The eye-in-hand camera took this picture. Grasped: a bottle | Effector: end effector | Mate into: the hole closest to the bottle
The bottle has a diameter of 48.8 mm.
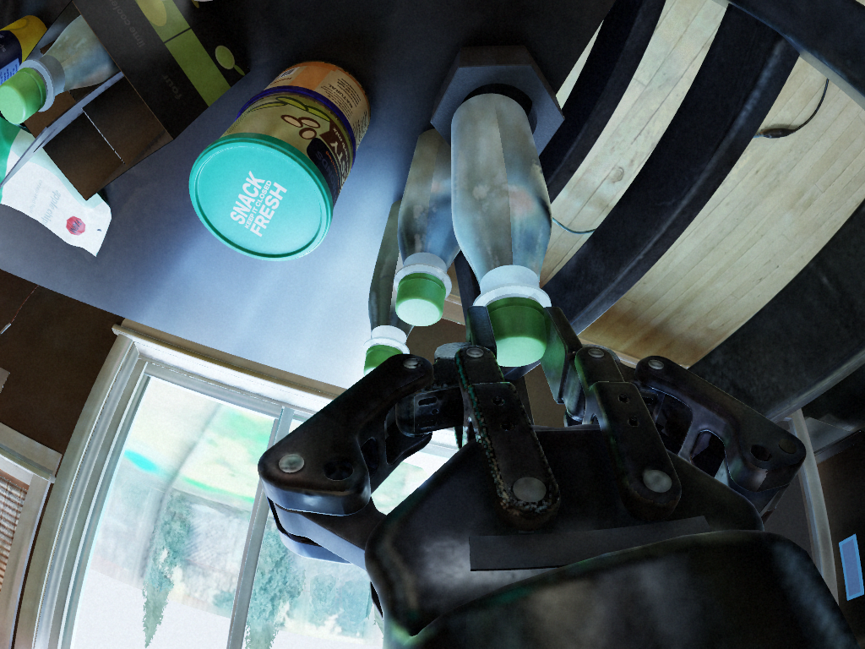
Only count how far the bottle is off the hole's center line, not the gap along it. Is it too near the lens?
No

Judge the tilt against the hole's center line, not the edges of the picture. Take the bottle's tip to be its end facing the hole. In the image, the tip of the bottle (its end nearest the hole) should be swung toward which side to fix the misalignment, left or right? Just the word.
right

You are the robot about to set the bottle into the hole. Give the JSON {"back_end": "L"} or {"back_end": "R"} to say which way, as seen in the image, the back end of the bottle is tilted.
{"back_end": "R"}

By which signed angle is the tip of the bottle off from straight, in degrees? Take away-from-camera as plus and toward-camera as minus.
-4°

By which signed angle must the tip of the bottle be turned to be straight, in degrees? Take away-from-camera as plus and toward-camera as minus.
+4°

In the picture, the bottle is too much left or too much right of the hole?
Too much left
